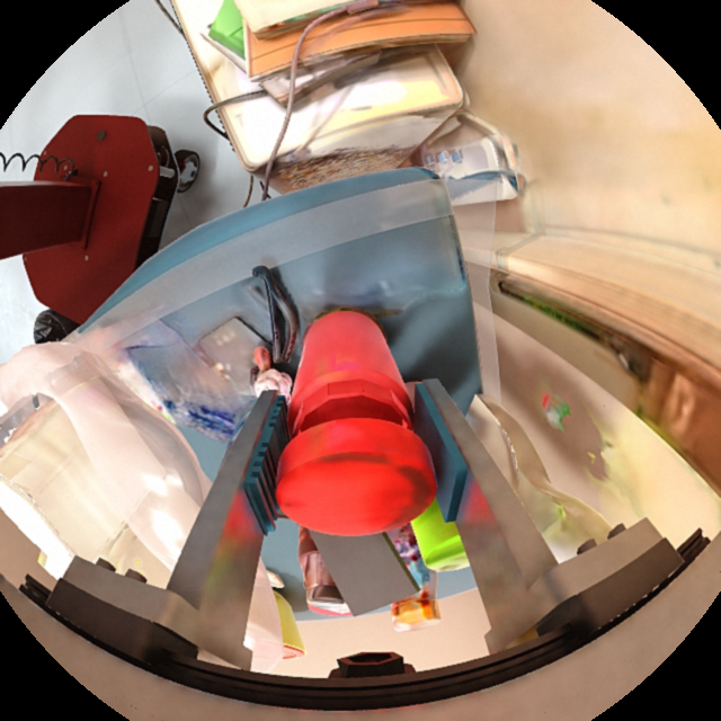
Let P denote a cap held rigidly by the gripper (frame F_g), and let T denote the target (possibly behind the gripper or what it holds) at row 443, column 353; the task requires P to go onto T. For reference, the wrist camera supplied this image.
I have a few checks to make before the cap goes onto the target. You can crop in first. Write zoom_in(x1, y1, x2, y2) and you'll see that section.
zoom_in(230, 350, 440, 560)
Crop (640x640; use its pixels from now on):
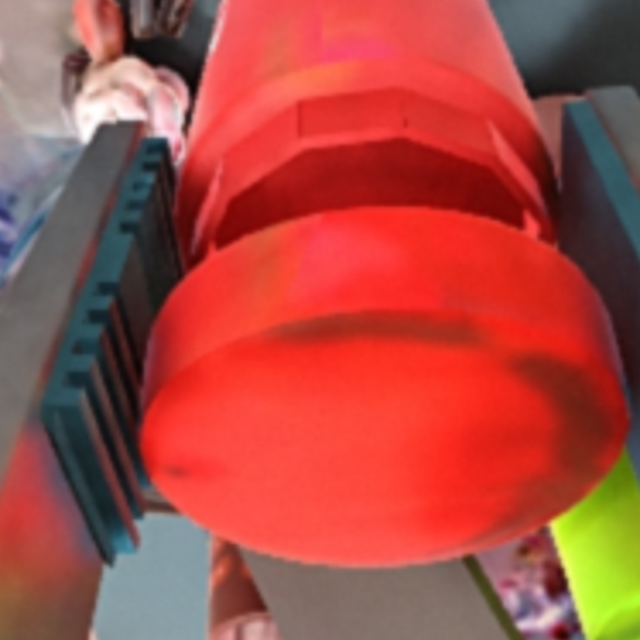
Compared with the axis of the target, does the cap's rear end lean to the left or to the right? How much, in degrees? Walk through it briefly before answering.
Leading end at [381, 370]
10 mm back along its center line: [386, 451]
If it were straight, that would be at [388, 445]
The difference has a component of 2.4 px to the left
At about 10.58 px/mm, that's 2.4 / 10.58 = 0.2 mm
Its rear end leans asin(0.2 / 10) = 1° that way, so its leading end points to the right
=> 1° left
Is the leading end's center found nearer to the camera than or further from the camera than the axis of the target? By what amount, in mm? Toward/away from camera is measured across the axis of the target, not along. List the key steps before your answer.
Leading end at [381, 370], target at [374, 283]
Gap along the axis ≈ 12.0 mm
Pushed straight on, it lands at [374, 294]
Its miss has a component of 11.1 px further from the camera
Scale that way ≈ 6.65 px/mm
Offset = 11.1 / 6.65 = 1.7 mm
=> 1.7 mm further
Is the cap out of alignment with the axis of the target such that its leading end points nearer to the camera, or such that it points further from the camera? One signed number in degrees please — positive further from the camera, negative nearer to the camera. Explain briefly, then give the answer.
Leading end at [381, 370]
10 mm back along its center line: [386, 451]
If it were straight, that would be at [388, 445]
The difference has a component of 7.0 px further from the camera
At about 6.42 px/mm, that's 7.0 / 6.42 = 1.1 mm
Its rear end leans asin(1.1 / 10) = 6° that way, so its leading end points nearer to the camera
=> -6
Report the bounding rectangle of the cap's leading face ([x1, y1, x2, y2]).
[151, 200, 609, 485]
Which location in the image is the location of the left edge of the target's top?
[193, 295]
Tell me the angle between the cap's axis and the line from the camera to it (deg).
53
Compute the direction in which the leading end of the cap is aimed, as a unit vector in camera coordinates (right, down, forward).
[-0.06, -0.51, 0.86]
